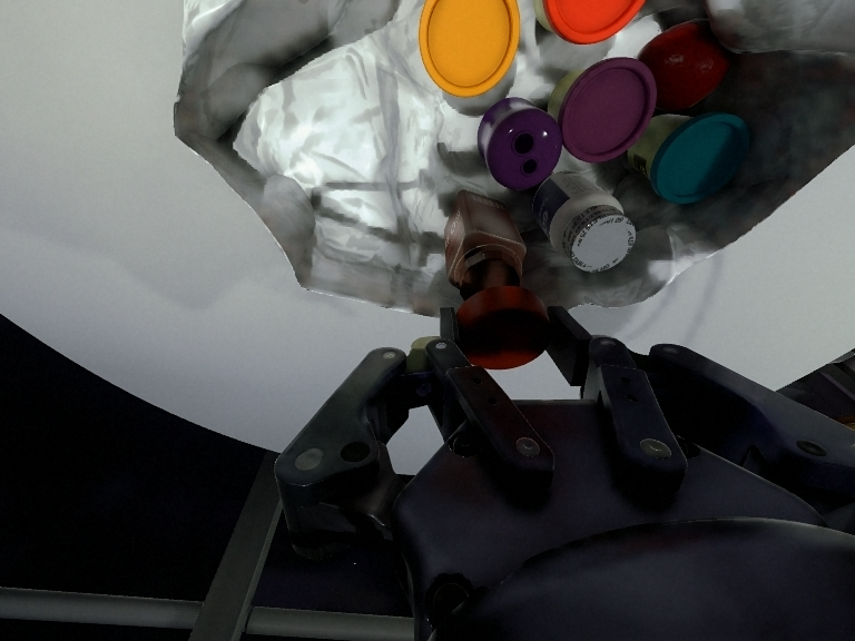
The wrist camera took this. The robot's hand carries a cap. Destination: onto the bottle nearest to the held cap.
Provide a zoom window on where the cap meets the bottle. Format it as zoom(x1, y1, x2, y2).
zoom(390, 190, 600, 400)
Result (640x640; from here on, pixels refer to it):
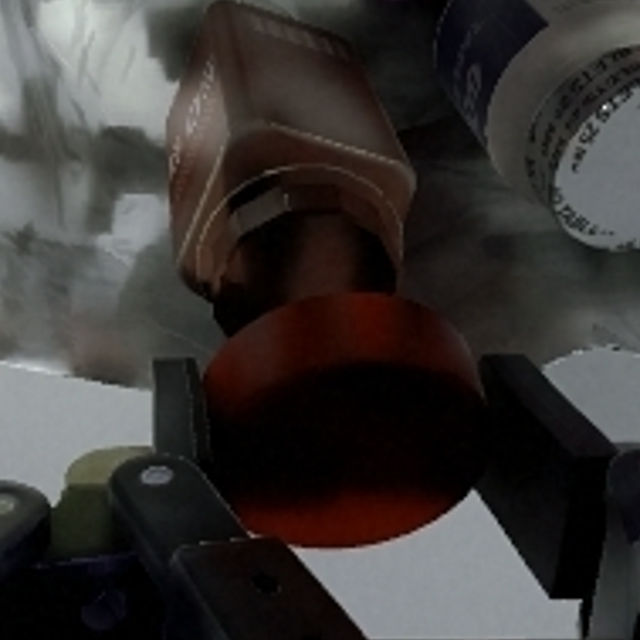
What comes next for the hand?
Swing the cap's rear end 5 degrees nearer to the camera, pivoting on its leading end. Move the cap 8 mm further from the camera. Then slide it straight on.
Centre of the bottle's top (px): (307, 294)
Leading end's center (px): (333, 398)
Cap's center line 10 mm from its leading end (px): (343, 443)
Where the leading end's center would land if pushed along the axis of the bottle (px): (299, 263)
